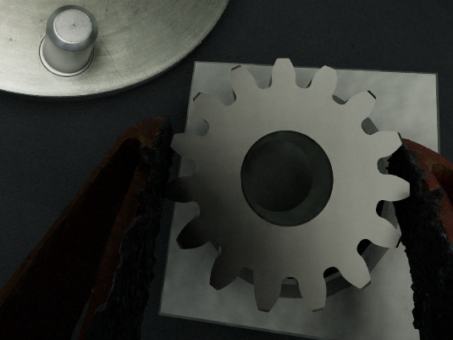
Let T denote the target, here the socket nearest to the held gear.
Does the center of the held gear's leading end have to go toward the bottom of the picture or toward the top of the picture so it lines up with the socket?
down
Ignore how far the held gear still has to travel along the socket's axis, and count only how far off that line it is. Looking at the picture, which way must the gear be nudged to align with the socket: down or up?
Down
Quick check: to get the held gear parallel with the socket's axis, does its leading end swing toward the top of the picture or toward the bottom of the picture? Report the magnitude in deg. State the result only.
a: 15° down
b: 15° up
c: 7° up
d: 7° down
d
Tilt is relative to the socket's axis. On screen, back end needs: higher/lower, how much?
Higher, 7°
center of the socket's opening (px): (296, 186)
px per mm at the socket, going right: 4.1
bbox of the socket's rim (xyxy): [210, 98, 389, 284]
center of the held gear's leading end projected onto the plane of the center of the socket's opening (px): (284, 181)
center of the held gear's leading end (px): (278, 175)
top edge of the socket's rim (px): (293, 98)
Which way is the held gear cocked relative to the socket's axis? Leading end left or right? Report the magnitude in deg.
left, 9°
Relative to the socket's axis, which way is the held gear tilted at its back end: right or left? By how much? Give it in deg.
right, 9°
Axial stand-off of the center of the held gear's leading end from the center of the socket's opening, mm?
Unclear from nearly end-on: about 9 to 23 mm. A side view would help.
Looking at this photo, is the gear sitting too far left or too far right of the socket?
It's sitting too far left.
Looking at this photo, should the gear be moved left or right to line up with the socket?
It should be moved right.
